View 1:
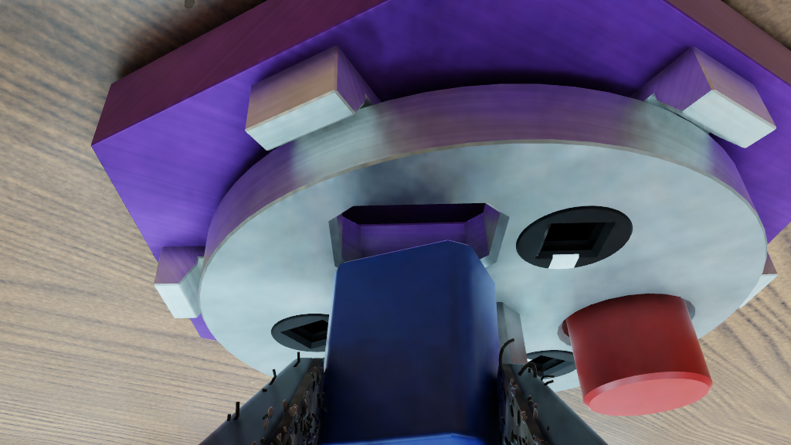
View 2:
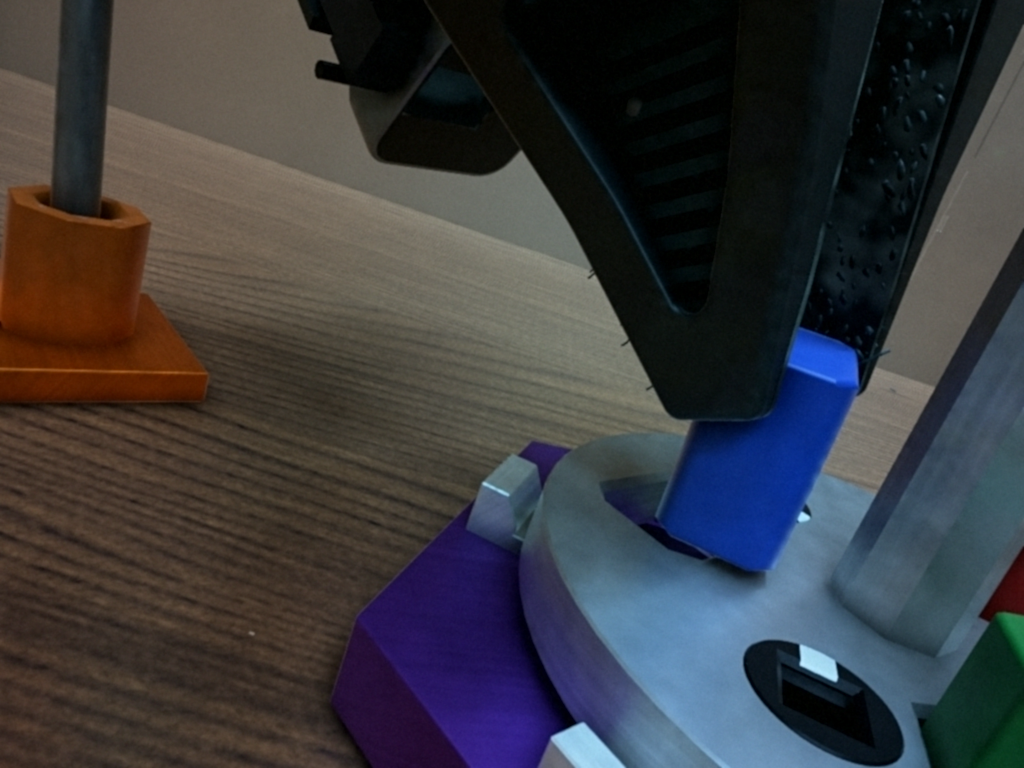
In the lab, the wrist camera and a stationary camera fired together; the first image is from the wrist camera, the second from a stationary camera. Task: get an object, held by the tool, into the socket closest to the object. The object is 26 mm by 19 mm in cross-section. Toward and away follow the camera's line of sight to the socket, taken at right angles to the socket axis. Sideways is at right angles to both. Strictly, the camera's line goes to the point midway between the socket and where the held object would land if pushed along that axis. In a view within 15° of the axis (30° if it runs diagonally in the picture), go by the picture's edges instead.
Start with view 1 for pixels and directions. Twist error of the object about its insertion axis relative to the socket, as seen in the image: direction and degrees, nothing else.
counterclockwise 25.2°
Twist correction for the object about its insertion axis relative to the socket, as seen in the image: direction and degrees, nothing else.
clockwise 25.2°
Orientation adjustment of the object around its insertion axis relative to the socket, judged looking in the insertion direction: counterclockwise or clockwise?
clockwise
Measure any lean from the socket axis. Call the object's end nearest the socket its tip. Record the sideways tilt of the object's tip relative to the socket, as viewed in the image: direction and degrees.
Right, 4.1°
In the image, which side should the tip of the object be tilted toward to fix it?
Left
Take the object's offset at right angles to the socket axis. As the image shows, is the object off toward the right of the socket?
No
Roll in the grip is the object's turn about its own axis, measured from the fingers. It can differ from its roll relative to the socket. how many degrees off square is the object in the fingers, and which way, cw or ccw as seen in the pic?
24.2° ccw
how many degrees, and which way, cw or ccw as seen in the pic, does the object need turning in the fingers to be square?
24.2° cw
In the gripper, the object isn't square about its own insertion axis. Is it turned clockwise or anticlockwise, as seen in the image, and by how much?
anticlockwise, 24.2°
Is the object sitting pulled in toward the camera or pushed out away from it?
Pushed out away from the camera, 6.6 mm.
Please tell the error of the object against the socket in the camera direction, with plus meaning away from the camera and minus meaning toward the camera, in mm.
+6.6 mm
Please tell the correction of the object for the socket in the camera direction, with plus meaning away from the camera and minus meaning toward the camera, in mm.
-6.6 mm
